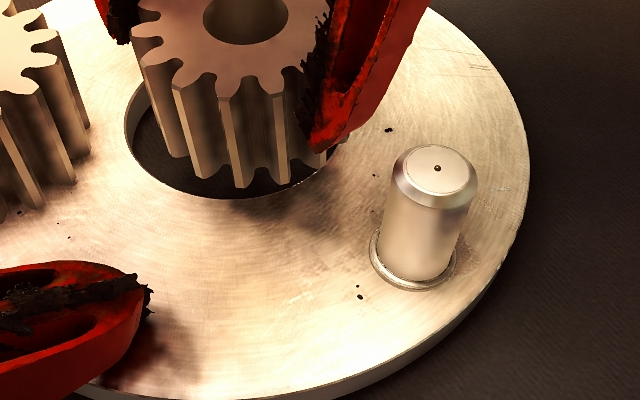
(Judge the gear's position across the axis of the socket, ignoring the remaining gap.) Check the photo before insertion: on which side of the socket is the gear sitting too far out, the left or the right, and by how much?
The right, 5 mm

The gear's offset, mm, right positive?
5 mm

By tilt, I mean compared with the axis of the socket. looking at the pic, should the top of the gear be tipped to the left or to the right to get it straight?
right

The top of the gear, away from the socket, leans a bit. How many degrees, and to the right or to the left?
3° to the left

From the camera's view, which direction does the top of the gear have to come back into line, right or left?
Right

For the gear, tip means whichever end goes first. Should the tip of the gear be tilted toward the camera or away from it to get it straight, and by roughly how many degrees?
Toward the camera, 3°

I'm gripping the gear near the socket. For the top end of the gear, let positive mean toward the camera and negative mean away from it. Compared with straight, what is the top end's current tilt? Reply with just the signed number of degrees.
3

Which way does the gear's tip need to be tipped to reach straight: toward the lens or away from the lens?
Toward the lens, by 3°.

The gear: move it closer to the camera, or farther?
Farther

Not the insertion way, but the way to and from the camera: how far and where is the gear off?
8 mm too close to the camera

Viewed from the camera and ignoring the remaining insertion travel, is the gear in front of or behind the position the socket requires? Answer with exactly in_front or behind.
in_front
